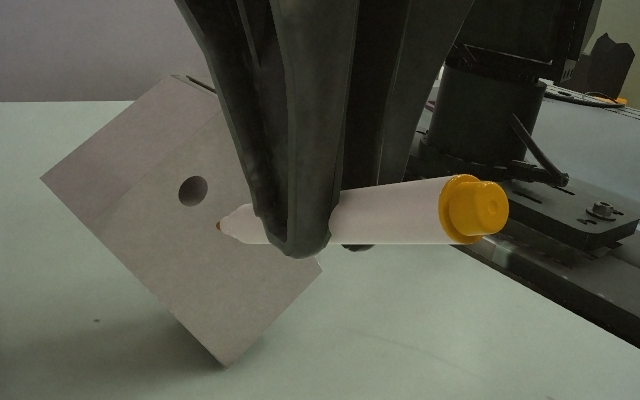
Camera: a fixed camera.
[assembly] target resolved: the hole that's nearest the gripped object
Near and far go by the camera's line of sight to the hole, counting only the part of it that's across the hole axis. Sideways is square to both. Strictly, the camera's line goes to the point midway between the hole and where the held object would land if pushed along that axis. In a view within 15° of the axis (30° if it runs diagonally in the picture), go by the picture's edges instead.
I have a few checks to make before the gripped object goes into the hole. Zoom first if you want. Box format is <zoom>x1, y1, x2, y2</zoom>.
<zoom>130, 130, 320, 320</zoom>
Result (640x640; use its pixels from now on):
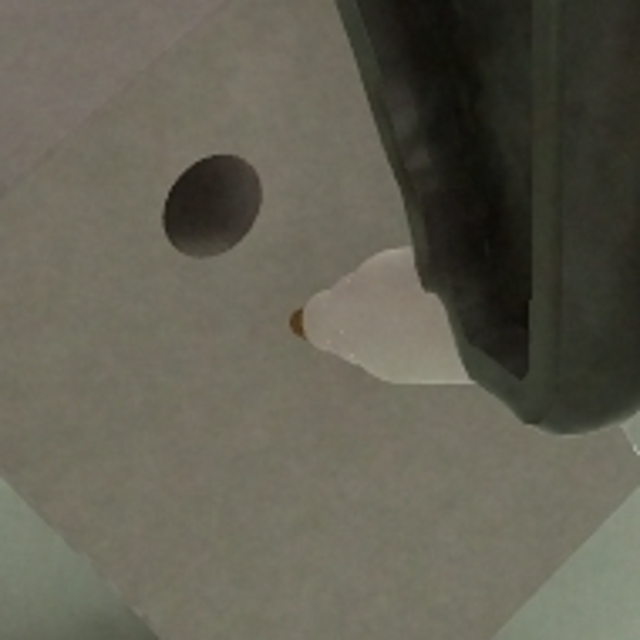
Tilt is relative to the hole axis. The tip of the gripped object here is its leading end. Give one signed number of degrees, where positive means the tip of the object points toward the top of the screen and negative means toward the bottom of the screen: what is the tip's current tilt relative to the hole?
-15
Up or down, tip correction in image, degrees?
Up 15°
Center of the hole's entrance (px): (213, 206)
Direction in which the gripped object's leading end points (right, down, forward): [-0.53, 0.06, 0.85]
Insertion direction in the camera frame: [-0.65, -0.38, 0.65]
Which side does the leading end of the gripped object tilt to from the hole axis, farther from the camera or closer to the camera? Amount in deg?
25 degrees farther
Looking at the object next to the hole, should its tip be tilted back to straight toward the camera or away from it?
Its tip should be tilted back toward the camera.
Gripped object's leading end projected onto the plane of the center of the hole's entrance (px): (186, 235)
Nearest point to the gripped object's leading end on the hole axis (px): (329, 290)
